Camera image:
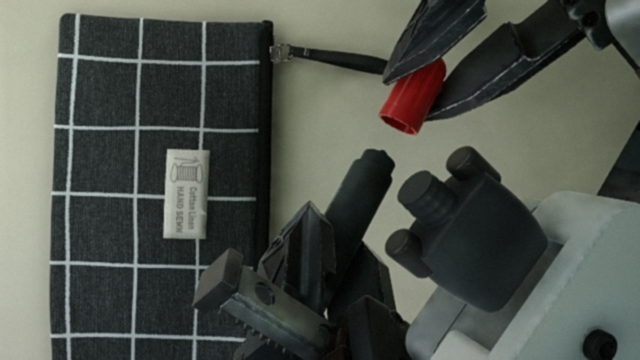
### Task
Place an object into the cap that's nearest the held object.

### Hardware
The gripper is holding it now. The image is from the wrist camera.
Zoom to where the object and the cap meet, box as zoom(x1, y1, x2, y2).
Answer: zoom(300, 70, 490, 260)
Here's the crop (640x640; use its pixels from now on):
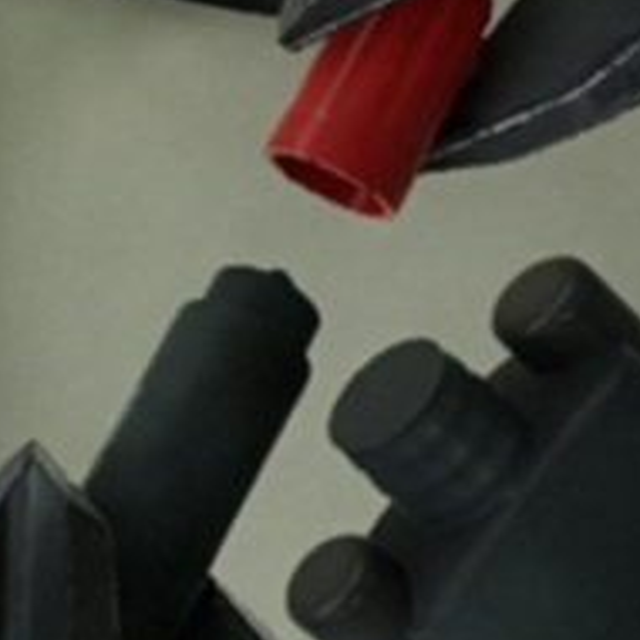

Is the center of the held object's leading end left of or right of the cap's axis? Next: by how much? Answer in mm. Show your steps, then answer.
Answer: Leading end at (283, 272), cap at (328, 184)
Gap along the axis ≈ 12.8 mm
Pushed straight in, it lands at (328, 186)
Its miss has a component of 0.8 px right
Scale that way ≈ 7.66 px/mm
Offset = 0.8 / 7.66 = 0.1 mm
Answer: right, 0.1 mm

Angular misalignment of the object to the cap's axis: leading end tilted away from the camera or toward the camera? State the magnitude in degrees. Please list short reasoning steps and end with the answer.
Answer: If it were straight, the object would be seen about 81° from end-on
It's seen about 60° from end-on
Its back end leans 81 - 60 = 21° toward the camera, so its leading end points away from the camera
Answer: away, 21 degrees

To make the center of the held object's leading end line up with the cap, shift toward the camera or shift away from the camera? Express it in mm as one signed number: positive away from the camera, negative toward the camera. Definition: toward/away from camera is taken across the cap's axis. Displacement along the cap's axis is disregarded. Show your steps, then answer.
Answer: Leading end at (283, 272), cap at (328, 184)
Gap along the axis ≈ 12.8 mm
Pushed straight in, it lands at (328, 186)
Its miss has a component of 1.2 px away from the camera
Scale that way ≈ 1.69 px/mm
Offset = 1.2 / 1.69 = 0.7 mm
Answer: -0.7
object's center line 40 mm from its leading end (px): (145, 526)
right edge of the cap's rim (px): (385, 214)
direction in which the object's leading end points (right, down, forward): [0.47, -0.79, 0.39]
